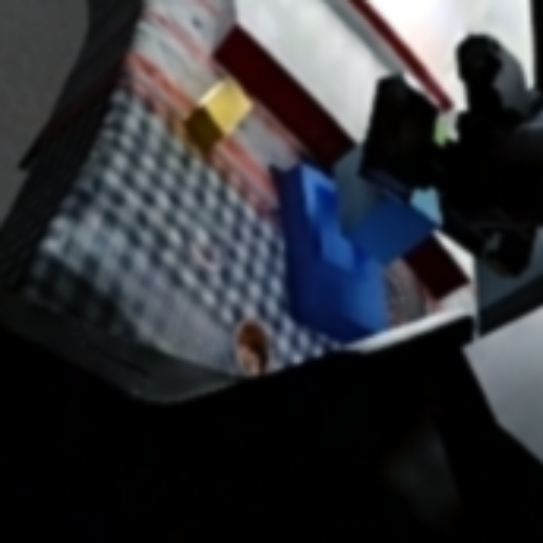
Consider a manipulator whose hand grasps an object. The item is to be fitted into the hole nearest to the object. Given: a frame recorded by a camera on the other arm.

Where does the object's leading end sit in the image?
[359, 216]
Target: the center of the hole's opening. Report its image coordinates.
[341, 230]
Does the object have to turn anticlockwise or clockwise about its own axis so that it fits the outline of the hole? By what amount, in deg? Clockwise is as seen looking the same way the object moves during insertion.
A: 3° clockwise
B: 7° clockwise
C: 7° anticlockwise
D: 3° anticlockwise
C
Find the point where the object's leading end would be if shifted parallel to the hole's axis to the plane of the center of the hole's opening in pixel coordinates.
[336, 231]
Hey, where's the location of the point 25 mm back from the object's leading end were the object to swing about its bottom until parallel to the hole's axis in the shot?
[383, 200]
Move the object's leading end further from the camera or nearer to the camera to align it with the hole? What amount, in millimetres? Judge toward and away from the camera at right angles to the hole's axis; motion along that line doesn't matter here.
Unclear from this view: somewhere between 11.0 mm nearer and 11.0 mm further. A closer look or another angle would help.
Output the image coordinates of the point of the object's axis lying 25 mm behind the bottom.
[382, 198]
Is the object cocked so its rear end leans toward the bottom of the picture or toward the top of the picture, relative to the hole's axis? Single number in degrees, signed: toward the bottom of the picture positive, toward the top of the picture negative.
-3
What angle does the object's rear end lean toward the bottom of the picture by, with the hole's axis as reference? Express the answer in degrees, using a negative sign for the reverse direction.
-3
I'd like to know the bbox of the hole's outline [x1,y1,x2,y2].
[312, 180, 367, 281]
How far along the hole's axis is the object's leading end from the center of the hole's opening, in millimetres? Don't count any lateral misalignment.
Can't tell exactly from this far: roughly 4 to 79 mm. A closer look would help.
